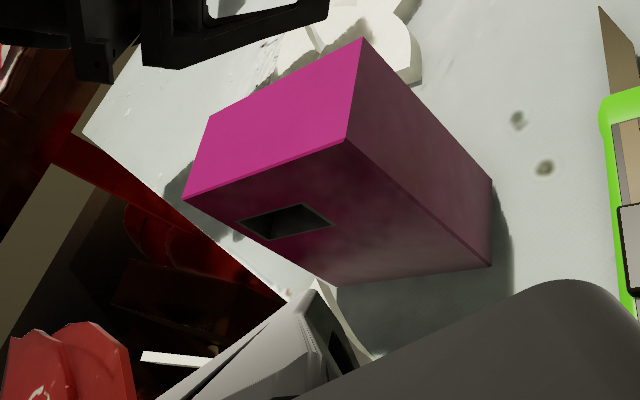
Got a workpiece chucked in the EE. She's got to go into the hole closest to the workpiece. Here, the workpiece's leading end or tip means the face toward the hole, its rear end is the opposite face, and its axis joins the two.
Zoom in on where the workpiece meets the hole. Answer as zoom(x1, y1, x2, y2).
zoom(160, 100, 450, 390)
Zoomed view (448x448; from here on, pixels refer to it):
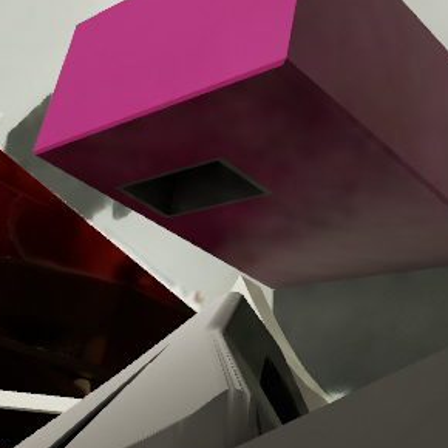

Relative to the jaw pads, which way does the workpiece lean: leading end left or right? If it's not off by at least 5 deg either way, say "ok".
right

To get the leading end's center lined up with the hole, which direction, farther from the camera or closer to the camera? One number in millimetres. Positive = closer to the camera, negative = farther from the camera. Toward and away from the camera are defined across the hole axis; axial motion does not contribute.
4.0

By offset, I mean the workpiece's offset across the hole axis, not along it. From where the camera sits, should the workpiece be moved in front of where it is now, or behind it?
in front

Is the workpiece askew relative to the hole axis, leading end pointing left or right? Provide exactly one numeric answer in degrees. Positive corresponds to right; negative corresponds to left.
-3

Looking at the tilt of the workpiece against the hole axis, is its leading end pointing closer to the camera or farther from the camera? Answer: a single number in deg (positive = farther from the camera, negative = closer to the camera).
-6

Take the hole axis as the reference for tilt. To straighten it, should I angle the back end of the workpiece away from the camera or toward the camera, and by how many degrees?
Toward the camera, 6 degrees

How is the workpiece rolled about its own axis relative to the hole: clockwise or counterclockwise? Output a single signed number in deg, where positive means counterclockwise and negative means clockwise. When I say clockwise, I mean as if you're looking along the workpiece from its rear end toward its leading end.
-17

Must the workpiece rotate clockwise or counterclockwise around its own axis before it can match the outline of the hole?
counterclockwise
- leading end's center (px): [251, 280]
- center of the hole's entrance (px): [191, 190]
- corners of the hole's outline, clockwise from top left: [120, 187], [217, 160], [265, 193], [168, 215]
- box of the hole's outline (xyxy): [120, 160, 265, 215]
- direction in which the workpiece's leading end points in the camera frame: [0.12, -0.92, 0.38]
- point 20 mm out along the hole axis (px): [168, 291]
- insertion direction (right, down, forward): [0.16, -0.86, 0.48]
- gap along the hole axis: 13.7 mm
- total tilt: 7 deg
